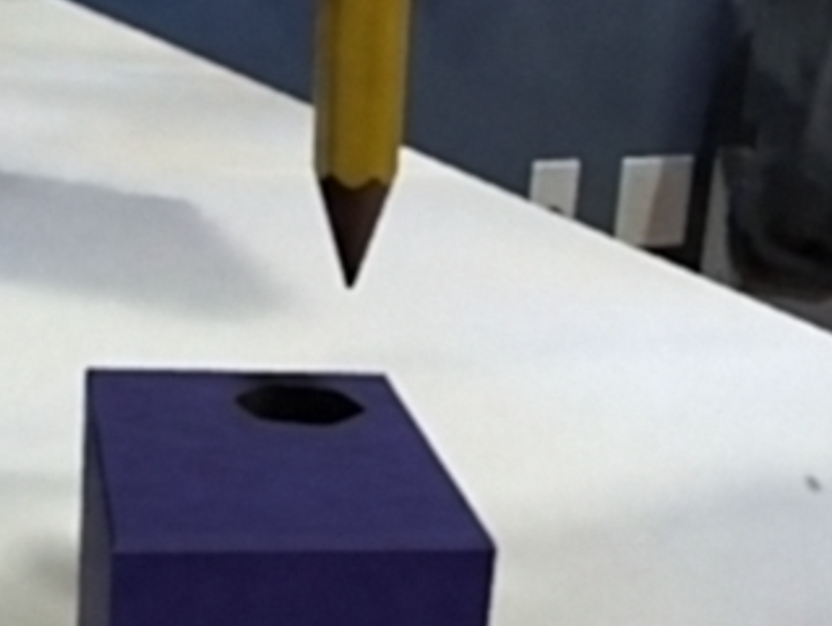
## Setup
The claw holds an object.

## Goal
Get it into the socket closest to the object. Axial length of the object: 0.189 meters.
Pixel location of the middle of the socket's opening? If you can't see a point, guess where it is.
[299, 404]
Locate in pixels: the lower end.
[349, 289]
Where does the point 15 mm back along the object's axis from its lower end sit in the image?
[357, 134]
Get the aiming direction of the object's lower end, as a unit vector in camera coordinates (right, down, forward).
[-0.08, 0.94, 0.34]
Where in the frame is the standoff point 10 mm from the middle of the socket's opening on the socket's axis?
[306, 306]
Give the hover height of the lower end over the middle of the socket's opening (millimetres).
12.1
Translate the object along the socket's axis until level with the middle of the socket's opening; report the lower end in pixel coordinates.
[340, 408]
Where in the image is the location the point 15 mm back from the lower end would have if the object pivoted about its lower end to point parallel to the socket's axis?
[361, 134]
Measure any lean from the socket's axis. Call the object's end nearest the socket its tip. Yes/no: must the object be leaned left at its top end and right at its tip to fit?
no
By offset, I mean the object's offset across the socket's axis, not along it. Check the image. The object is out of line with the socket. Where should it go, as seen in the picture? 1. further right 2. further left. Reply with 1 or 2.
2
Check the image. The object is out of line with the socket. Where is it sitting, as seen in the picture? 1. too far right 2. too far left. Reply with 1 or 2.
1
